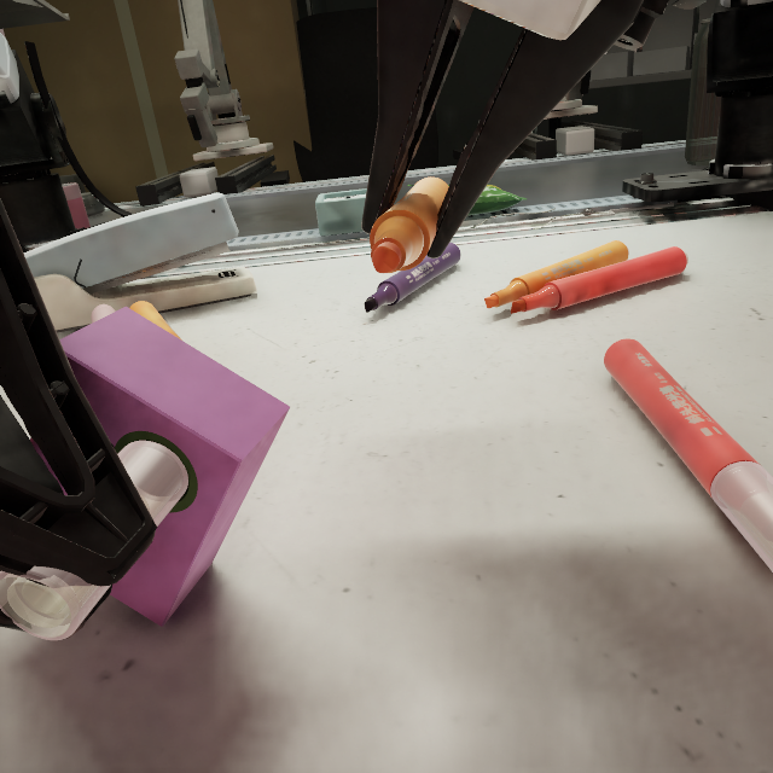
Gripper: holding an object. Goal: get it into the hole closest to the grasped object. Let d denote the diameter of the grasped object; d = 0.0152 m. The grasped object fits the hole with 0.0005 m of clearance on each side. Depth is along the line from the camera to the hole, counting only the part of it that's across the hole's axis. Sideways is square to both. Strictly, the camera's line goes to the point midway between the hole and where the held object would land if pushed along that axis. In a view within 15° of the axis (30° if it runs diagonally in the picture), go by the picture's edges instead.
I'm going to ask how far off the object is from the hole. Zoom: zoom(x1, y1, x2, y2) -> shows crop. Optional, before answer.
zoom(0, 360, 320, 680)
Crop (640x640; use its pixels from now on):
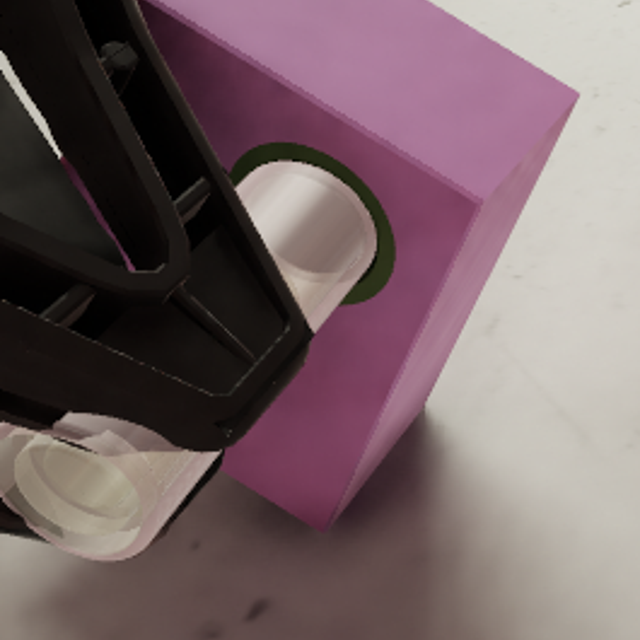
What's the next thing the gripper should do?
Swing the object's back end 5 degrees up in the image, pivoting on its leading end. Shift the object 4 mm away from the camera. Then push it straight in.
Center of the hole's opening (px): x=309, y=226
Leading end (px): x=307, y=223
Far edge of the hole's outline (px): x=271, y=261
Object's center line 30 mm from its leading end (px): x=121, y=433
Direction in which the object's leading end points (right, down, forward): [0.20, -0.47, 0.86]
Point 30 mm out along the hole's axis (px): x=106, y=413
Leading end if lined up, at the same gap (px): x=289, y=244
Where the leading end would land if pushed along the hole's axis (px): x=327, y=205
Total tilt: 5 degrees
